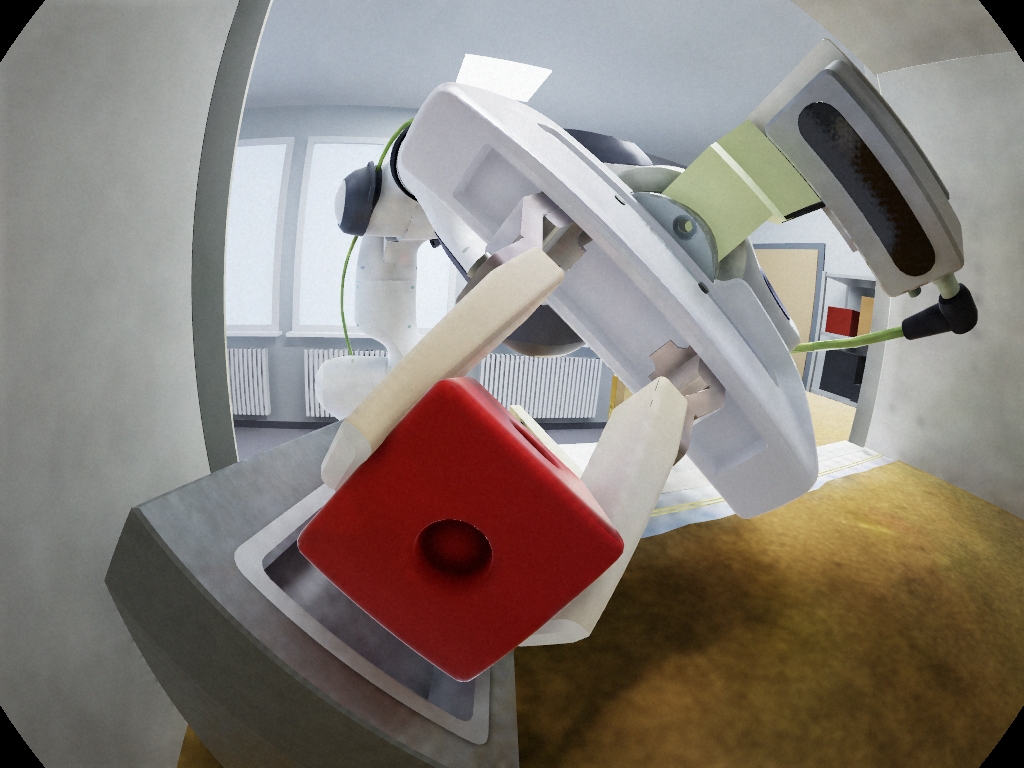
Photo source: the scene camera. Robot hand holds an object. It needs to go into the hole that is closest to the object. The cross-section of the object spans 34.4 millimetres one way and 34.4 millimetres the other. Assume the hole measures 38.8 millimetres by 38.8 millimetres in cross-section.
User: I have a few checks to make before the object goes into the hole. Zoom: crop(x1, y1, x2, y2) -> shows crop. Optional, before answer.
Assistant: crop(150, 298, 620, 768)
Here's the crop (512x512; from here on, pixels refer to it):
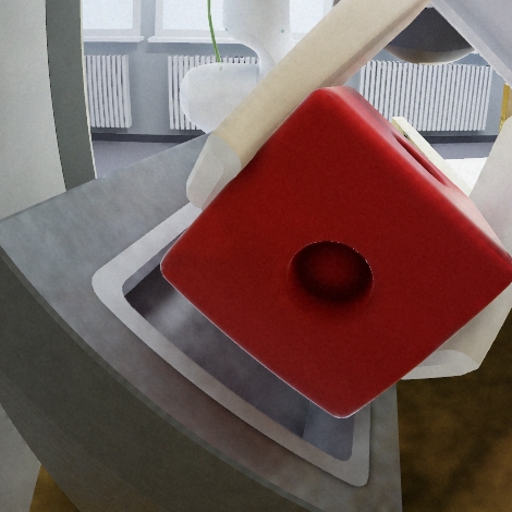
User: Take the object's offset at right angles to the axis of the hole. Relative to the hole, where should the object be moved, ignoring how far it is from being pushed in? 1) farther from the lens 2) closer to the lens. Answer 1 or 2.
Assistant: 2
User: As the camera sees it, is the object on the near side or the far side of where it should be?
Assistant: the far side
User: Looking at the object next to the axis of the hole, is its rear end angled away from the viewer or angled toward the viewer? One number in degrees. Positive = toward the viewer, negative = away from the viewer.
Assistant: -1
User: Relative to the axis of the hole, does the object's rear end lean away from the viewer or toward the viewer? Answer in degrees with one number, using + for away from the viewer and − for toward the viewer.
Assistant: 1
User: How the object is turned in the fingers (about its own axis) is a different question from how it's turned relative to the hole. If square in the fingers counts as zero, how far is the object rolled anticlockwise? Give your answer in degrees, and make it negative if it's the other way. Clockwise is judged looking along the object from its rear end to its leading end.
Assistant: -1
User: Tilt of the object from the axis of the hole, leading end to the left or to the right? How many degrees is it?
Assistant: 0°
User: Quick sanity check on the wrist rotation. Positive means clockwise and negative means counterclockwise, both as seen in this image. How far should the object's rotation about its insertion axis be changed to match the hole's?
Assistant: -2°
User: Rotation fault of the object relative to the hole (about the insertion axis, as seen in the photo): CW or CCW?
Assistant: CW
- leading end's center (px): [273, 303]
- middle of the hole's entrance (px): [267, 317]
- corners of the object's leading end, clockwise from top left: [149, 271], [230, 206], [354, 317], [340, 428]
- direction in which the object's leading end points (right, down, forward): [-0.69, 0.72, 0.01]
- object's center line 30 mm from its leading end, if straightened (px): [398, 180]
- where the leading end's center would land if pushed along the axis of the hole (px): [269, 306]
